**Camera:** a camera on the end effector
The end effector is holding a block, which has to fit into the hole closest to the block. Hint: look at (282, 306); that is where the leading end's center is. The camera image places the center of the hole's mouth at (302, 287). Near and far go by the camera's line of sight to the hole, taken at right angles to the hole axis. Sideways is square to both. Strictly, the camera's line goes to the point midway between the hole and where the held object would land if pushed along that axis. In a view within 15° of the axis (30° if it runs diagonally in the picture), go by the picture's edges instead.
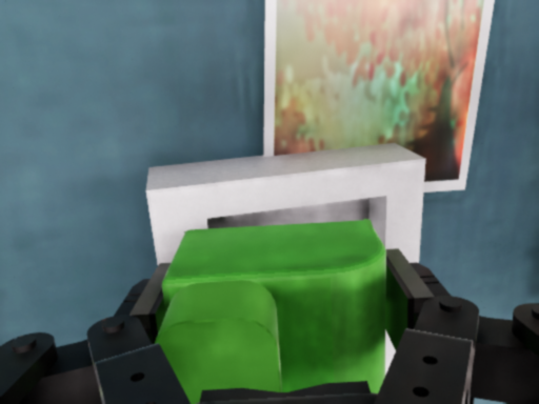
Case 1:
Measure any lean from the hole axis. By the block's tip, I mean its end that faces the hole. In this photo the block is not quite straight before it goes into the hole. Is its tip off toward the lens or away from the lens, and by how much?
Away from the lens, 7°
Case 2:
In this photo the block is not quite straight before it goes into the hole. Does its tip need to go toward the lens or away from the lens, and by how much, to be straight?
Toward the lens, 7°
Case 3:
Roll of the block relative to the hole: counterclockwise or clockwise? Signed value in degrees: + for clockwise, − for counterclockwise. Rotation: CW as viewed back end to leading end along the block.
0
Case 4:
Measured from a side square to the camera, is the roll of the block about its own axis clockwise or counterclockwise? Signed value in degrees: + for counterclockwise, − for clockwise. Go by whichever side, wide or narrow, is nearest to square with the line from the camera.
0
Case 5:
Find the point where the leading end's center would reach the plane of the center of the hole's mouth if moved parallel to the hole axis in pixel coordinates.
(276, 293)
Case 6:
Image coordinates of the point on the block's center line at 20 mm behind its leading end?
(284, 338)
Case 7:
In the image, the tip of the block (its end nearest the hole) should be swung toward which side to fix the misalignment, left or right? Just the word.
left
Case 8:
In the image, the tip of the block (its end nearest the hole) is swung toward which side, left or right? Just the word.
right
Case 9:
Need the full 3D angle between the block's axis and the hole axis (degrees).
12
